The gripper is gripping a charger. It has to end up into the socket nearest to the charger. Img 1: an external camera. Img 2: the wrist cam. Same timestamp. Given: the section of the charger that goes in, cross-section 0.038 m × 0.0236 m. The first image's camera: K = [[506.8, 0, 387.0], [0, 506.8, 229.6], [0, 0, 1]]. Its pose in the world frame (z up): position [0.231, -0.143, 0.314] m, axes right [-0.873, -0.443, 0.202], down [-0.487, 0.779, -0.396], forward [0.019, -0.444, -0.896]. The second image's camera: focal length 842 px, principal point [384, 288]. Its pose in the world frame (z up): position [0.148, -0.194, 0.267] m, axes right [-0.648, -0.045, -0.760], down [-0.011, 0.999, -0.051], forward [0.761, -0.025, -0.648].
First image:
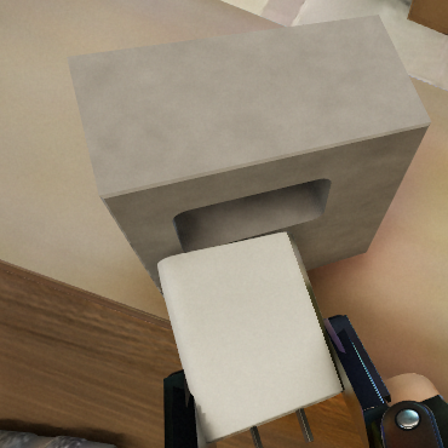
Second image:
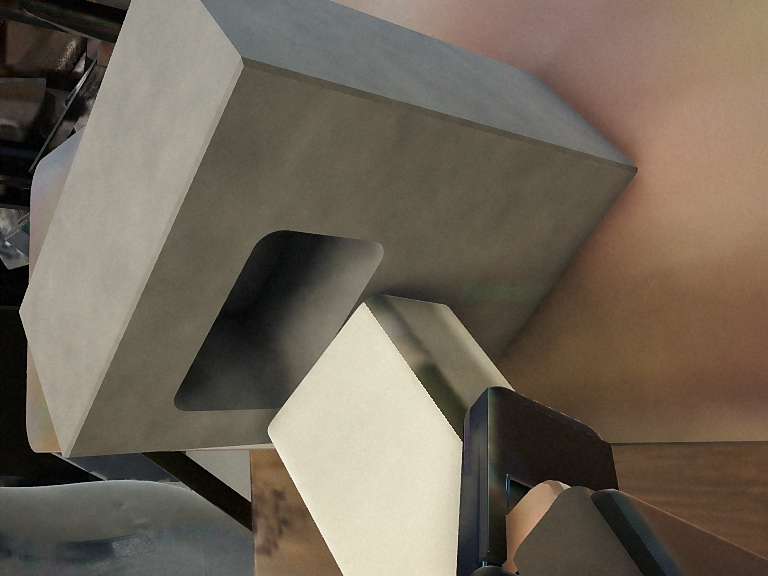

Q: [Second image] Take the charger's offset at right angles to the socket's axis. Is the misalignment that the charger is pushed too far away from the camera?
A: Yes

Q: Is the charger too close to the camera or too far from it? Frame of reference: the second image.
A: Too far

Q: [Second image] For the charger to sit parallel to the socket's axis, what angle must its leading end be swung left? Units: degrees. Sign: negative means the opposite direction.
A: -1

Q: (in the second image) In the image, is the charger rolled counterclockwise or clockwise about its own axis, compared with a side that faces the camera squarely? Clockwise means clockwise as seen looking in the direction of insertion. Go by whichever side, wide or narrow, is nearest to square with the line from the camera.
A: Counterclockwise

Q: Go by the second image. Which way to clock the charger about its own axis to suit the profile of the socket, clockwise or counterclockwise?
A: Counterclockwise

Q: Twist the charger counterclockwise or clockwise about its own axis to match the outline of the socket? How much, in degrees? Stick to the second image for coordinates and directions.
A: Counterclockwise, 6°

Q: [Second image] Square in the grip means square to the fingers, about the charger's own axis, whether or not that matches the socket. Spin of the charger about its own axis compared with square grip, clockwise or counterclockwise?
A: Clockwise

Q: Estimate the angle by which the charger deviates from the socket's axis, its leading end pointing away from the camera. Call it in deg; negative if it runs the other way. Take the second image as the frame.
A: -1
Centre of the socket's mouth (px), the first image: [256, 216]
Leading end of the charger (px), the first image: [226, 257]
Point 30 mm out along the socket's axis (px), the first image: [292, 322]
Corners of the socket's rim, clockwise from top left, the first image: [168, 215], [333, 174], [323, 217], [184, 254]
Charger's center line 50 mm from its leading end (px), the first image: [277, 426]
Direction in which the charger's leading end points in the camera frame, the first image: [-0.36, -0.89, 0.28]
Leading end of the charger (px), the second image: [356, 369]
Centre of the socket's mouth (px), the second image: [278, 328]
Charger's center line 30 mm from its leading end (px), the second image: [438, 497]
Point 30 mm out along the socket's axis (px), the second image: [358, 471]
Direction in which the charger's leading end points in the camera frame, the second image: [-0.48, -0.66, 0.57]
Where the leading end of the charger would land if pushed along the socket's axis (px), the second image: [355, 367]
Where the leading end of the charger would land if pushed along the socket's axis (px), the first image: [226, 256]
